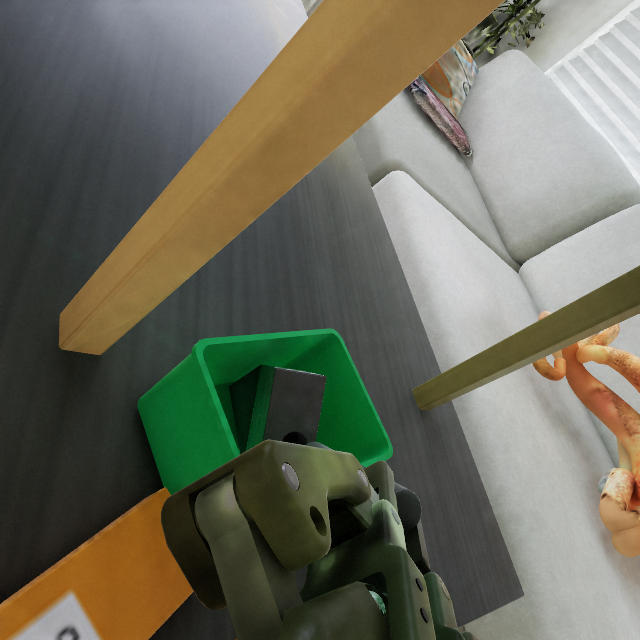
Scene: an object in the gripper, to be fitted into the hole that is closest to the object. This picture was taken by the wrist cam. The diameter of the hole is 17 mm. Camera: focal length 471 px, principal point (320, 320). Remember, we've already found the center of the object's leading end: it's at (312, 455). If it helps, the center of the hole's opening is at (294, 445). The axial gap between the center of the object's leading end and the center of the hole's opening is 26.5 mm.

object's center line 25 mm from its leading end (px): (327, 464)
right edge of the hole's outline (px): (308, 444)
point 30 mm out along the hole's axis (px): (307, 457)
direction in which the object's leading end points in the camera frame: [-0.32, 0.08, 0.94]
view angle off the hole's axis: 19 deg
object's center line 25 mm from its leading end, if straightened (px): (326, 466)
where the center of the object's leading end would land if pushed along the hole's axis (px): (300, 445)

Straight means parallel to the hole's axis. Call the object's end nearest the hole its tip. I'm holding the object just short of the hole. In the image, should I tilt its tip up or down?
Up

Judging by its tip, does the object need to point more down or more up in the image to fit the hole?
up
